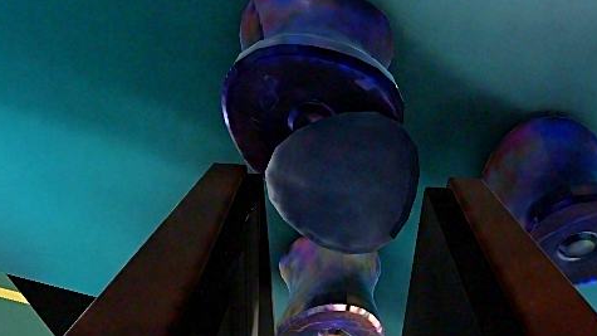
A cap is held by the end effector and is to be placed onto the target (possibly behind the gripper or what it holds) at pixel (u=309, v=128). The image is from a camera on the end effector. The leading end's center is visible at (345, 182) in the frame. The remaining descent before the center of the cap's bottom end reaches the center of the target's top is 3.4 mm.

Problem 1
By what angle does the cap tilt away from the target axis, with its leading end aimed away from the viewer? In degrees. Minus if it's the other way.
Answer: 21
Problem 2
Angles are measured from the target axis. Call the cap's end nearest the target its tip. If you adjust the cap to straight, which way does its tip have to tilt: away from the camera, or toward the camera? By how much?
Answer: Toward the camera, 21 degrees
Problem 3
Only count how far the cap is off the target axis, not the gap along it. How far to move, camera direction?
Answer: 6.2 mm toward the camera.
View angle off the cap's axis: 21°
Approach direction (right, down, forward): [0.01, -0.69, 0.73]
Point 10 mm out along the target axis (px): (306, 179)
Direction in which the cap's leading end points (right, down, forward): [0.01, -0.38, 0.92]
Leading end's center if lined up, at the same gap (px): (308, 144)
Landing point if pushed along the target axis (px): (345, 166)
